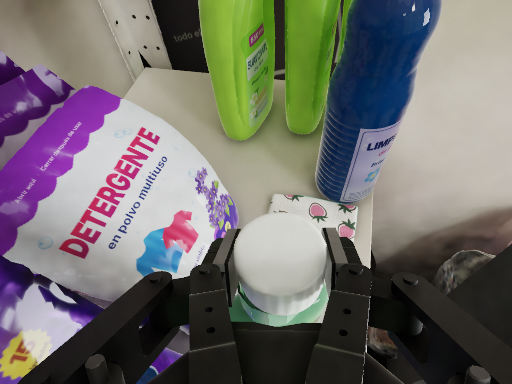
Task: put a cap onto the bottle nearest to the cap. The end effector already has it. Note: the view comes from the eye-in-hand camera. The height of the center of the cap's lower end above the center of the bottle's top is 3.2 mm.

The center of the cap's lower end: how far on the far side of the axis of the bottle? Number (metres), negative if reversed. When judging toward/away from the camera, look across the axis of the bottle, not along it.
-0.0002
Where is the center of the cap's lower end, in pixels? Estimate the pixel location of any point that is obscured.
(281, 275)
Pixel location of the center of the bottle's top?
(270, 277)
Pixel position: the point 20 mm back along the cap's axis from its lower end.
(280, 261)
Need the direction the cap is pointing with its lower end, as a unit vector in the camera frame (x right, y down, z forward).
[0.09, 0.54, 0.84]
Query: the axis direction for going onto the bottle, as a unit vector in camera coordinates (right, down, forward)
[0.07, 0.58, 0.81]
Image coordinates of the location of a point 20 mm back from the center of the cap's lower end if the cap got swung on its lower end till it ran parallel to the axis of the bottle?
(281, 259)
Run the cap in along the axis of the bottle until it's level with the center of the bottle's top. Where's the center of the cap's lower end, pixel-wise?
(281, 277)
